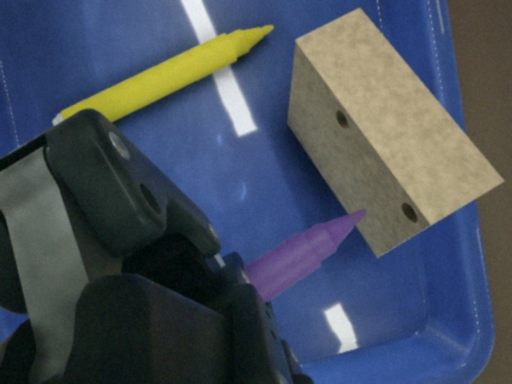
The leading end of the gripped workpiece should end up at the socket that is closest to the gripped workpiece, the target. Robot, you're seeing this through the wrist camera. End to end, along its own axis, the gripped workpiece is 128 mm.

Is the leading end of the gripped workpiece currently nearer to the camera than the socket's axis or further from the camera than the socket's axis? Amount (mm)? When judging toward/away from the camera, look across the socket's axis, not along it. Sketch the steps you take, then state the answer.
Leading end at (366, 210), socket at (409, 212)
Gap along the axis ≈ 10.3 mm
Pushed straight in, it lands at (387, 197)
Its miss has a component of 10.0 px further from the camera
Scale that way ≈ 1.1 px/mm
Offset = 10.0 / 1.1 = 9.1 mm
So: further, 9.1 mm
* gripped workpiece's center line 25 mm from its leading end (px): (314, 244)
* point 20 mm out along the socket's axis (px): (364, 239)
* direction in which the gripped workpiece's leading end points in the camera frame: [0.84, -0.53, 0.14]
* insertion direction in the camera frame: [0.87, -0.48, 0.13]
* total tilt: 3 degrees
